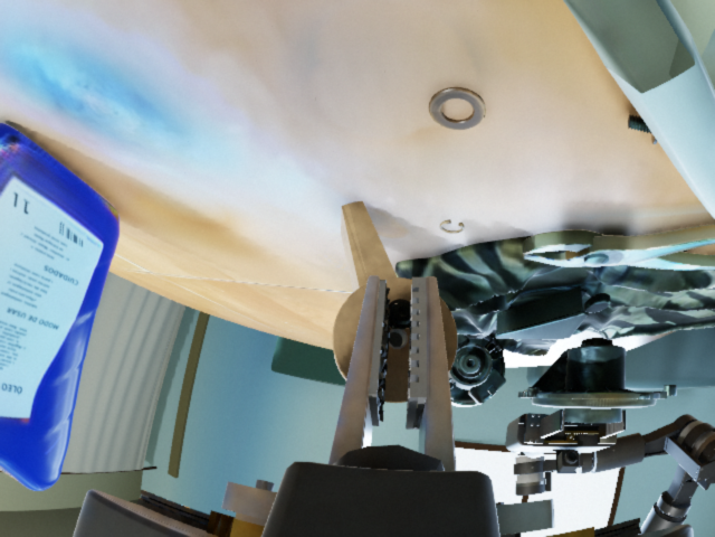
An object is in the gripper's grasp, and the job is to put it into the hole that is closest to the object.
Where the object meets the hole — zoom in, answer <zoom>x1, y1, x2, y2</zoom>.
<zoom>320, 270, 440, 390</zoom>
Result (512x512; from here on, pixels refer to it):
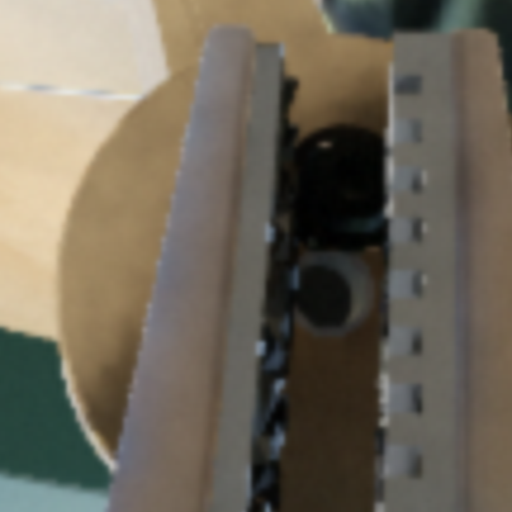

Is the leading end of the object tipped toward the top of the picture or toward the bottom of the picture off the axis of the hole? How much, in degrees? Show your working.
Leading end at (319, 226)
10 mm back along its center line: (351, 182)
If it were straight, that would be at (341, 203)
The difference has a component of 21.0 px toward the top of the picture
At about 13.41 px/mm, that's 21.0 / 13.41 = 1.6 mm
Its back end leans asin(1.6 / 10) = 9° that way, so its leading end points toward the bottom of the picture
Answer: Down, 9°

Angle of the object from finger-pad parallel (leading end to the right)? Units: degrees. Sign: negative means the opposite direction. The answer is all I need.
-14

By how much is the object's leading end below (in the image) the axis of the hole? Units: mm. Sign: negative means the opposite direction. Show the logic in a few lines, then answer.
Leading end at (319, 226), hole at (329, 291)
Gap along the axis ≈ 16.9 mm
Pushed straight in, it lands at (289, 258)
Its miss has a component of 33.2 px toward the top of the picture
Scale that way ≈ 10.88 px/mm
Offset = 33.2 / 10.88 = 3.1 mm
Answer: -3.1
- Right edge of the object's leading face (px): (347, 227)
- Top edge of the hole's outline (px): (328, 254)
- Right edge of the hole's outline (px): (366, 291)
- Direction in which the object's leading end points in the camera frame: [-0.14, 0.46, 0.87]
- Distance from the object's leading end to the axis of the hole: 4.7 mm
